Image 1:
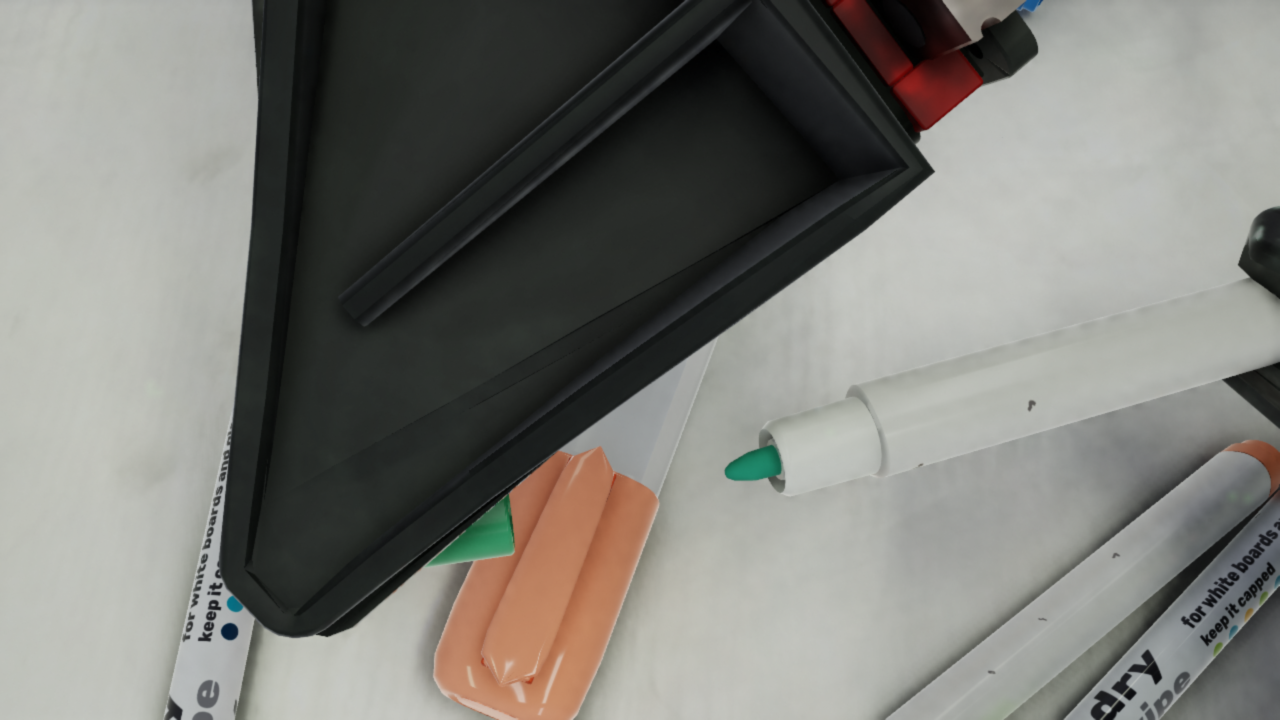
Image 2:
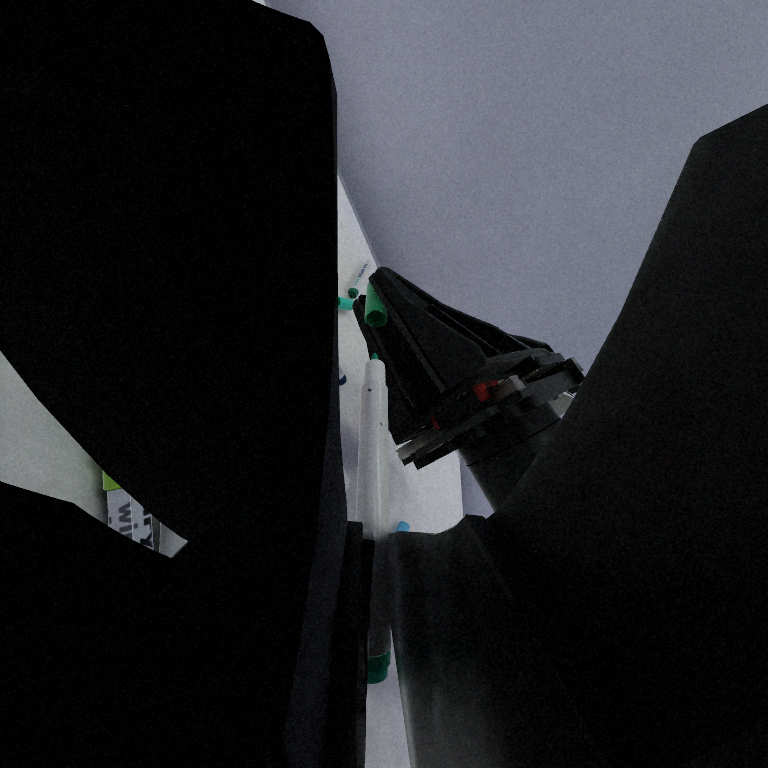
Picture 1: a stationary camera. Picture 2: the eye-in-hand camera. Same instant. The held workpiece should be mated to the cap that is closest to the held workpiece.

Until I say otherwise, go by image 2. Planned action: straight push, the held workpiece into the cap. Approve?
No. Swing the held workpiece's rear end 10° closer to the camera, pivoting on its leading end. Then push it straight in.
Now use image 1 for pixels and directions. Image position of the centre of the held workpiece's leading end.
(724, 473)
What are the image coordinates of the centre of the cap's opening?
(509, 505)
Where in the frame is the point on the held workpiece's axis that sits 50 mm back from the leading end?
(1088, 371)
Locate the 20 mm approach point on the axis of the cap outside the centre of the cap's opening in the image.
(678, 481)
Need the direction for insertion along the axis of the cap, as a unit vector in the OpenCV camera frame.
[-0.99, 0.13, -0.09]
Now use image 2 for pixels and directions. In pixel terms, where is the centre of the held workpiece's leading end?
(375, 353)
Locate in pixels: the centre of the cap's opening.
(376, 318)
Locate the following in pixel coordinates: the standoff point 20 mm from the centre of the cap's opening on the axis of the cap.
(375, 344)
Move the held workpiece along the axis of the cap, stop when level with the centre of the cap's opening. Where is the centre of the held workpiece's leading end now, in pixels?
(375, 319)
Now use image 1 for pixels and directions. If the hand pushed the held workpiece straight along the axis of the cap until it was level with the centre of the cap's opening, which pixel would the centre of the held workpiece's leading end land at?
(509, 504)
